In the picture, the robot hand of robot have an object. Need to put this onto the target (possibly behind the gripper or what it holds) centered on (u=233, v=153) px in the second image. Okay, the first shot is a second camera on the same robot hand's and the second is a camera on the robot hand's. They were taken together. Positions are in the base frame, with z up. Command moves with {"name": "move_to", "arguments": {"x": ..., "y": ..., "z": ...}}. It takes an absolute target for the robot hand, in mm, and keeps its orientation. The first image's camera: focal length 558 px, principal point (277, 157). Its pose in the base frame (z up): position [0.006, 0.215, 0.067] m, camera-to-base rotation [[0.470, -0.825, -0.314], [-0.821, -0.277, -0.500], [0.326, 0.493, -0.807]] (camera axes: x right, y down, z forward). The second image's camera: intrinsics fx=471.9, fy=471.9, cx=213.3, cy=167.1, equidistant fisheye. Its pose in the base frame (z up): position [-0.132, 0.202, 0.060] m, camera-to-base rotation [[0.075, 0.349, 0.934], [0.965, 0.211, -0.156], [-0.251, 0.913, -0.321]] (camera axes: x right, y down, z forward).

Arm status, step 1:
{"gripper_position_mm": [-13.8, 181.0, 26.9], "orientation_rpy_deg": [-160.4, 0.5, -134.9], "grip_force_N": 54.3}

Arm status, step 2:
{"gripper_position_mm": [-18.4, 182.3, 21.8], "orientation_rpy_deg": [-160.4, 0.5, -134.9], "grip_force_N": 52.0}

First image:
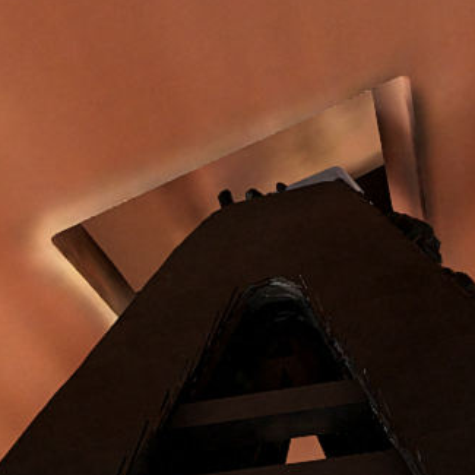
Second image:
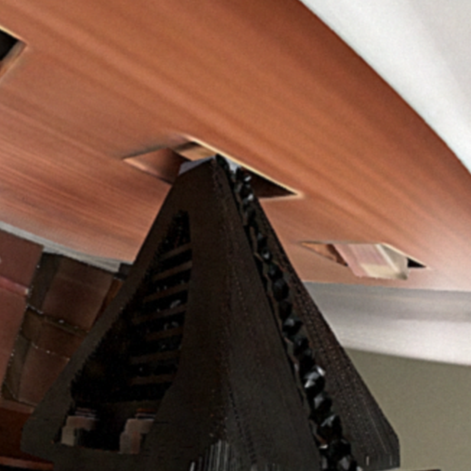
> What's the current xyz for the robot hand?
[-18.4, 182.3, 21.8]
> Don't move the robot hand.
{"name": "move_to", "arguments": {"x": -18.4, "y": 182.3, "z": 21.8}}
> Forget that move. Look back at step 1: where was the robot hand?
[-13.8, 181.0, 26.9]
